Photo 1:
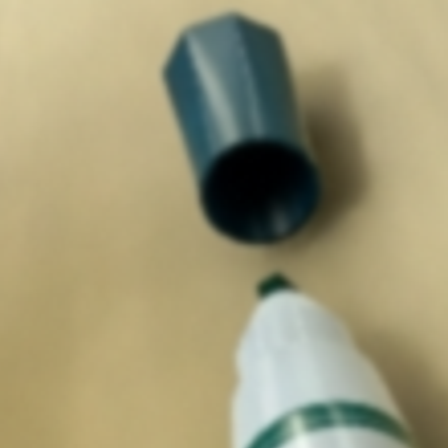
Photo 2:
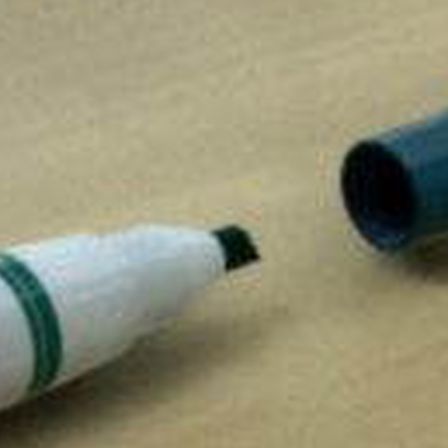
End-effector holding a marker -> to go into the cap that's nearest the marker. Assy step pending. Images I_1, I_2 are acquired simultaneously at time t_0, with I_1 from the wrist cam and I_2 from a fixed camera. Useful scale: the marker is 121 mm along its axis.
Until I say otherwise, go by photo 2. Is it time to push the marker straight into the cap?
Yes. It's lined up and straight, so guide it straight in.
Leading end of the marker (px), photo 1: (280, 287)
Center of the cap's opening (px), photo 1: (260, 191)
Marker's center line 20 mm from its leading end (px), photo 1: (306, 385)
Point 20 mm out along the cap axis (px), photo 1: (283, 275)
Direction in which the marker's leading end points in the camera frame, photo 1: [-0.20, -0.50, 0.84]
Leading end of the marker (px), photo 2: (254, 246)
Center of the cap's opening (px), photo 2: (379, 196)
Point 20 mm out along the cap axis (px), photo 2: (257, 239)
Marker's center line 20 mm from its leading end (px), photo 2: (129, 290)
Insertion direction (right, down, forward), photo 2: [0.76, -0.27, 0.59]
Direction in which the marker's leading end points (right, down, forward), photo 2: [0.76, -0.27, 0.60]
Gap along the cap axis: 19.3 mm
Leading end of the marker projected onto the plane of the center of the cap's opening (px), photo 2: (372, 204)
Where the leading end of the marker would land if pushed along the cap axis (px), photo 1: (258, 206)
